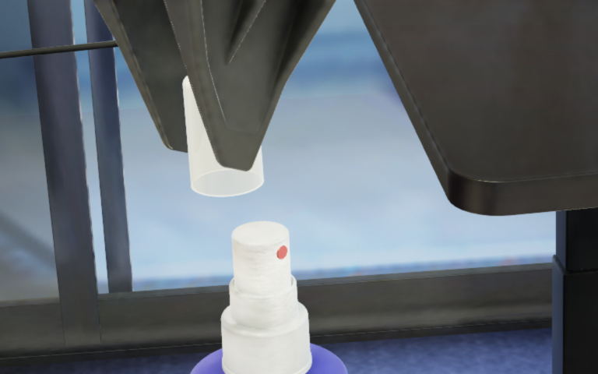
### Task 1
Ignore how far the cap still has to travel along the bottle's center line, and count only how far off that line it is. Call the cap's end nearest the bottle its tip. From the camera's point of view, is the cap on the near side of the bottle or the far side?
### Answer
The far side.

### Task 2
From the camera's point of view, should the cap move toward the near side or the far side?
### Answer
Toward the near side.

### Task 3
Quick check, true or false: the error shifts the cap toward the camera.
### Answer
False

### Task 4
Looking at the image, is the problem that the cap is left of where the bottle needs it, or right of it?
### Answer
It's left of it.
